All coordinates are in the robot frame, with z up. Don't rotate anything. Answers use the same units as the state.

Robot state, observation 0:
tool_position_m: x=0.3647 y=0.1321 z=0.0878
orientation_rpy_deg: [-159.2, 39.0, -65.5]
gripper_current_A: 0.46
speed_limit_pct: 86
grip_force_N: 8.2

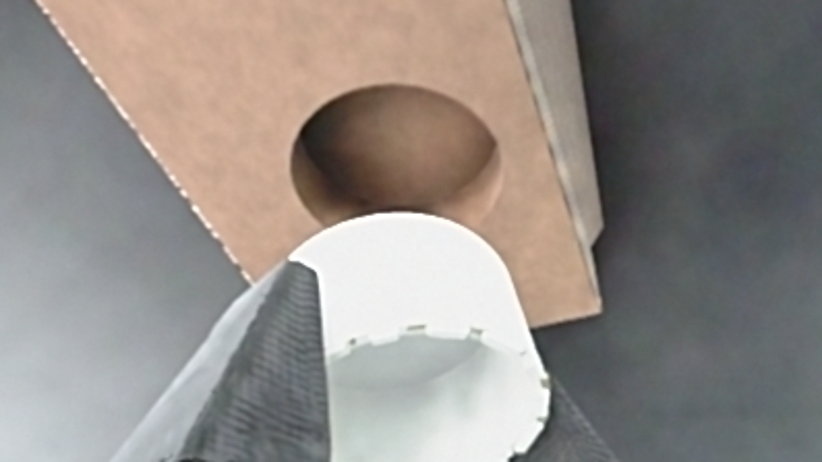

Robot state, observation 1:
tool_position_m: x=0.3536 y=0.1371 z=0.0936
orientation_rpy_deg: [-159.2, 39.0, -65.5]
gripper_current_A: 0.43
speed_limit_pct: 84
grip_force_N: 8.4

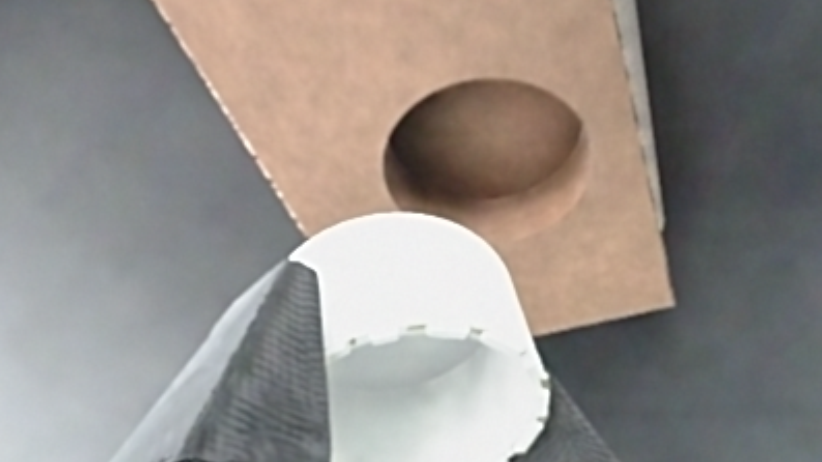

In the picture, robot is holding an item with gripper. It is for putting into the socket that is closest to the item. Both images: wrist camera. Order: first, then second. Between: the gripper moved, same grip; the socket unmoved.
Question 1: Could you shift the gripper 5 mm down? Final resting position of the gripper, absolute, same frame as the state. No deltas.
x=0.3536 y=0.1371 z=0.0886
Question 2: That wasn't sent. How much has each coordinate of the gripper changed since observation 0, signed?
x=-0.0111 y=0.0050 z=0.0058
